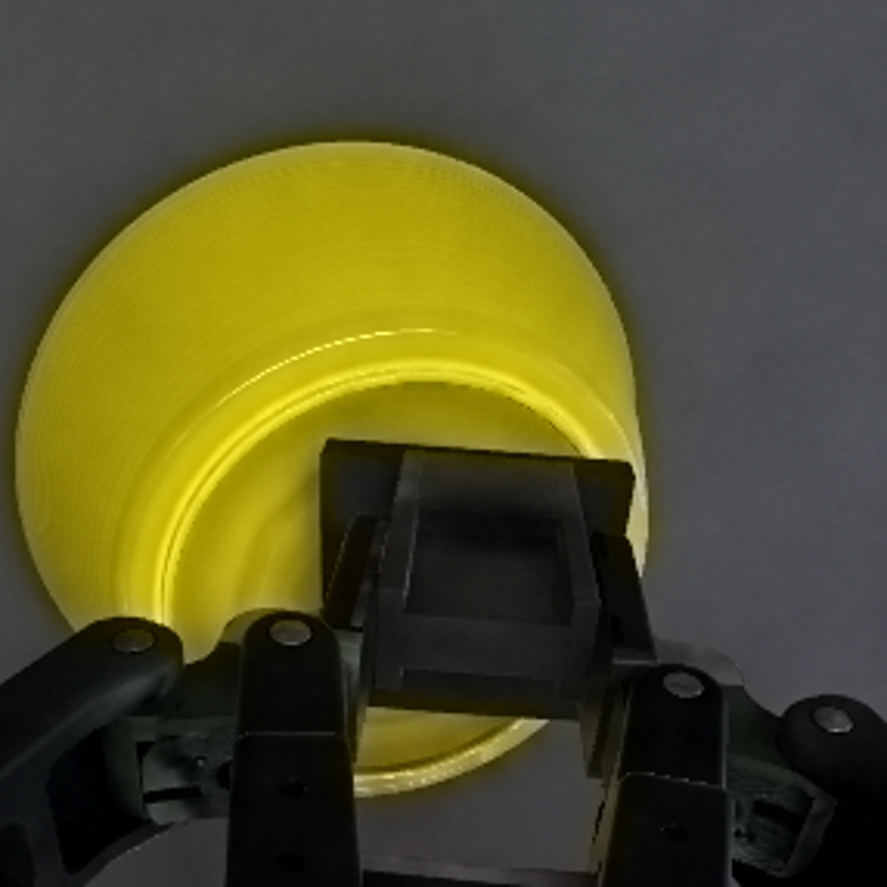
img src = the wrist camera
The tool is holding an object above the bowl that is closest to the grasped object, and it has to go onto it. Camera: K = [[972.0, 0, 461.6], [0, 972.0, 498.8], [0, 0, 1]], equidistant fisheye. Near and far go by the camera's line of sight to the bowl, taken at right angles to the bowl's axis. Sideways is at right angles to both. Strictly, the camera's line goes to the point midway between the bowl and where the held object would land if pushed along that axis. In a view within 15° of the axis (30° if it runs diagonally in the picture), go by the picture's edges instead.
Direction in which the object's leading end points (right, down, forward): [0.02, -0.42, 0.91]
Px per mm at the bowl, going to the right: 4.6
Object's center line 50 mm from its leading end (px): x=461, y=745
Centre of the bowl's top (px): x=401, y=594

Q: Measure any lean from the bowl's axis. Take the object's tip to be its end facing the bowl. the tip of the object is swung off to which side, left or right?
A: right

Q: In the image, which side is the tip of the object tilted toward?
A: Right

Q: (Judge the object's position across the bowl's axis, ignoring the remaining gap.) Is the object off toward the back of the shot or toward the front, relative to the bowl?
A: Toward the front

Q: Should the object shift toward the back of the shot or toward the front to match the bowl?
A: Toward the back
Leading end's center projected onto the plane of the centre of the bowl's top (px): x=444, y=550
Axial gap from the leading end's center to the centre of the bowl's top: 16 mm
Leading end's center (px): x=467, y=587
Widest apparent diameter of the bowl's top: 541 px
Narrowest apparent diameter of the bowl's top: 449 px

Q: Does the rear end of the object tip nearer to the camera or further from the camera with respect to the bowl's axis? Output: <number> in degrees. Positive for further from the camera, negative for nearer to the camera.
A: -10

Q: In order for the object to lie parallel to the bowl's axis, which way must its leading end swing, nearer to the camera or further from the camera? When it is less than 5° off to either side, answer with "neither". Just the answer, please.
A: Nearer
